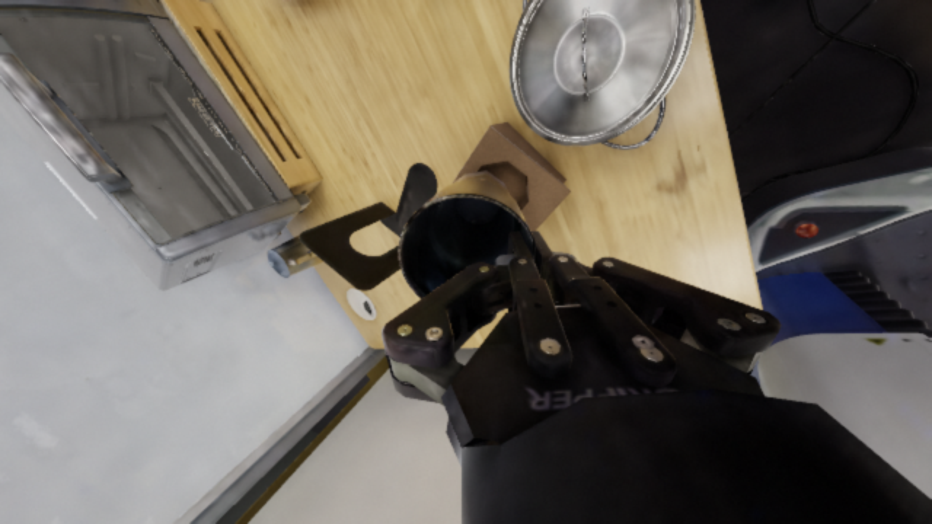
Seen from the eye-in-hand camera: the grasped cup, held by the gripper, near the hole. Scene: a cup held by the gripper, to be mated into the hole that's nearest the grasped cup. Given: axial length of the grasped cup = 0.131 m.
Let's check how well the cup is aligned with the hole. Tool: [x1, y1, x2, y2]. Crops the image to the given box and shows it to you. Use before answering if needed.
[380, 80, 560, 260]
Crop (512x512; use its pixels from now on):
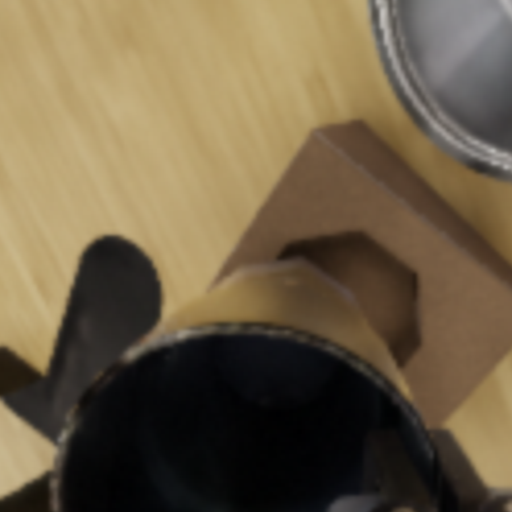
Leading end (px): (283, 337)
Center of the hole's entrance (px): (334, 322)
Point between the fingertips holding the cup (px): (404, 467)

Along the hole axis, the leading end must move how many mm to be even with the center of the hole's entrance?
Hard to tell when looking along the axis: probably 0 to 22 mm. A side view would settle it.
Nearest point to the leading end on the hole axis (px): (335, 326)
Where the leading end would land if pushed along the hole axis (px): (283, 333)

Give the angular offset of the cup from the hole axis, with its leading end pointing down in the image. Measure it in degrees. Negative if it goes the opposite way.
0
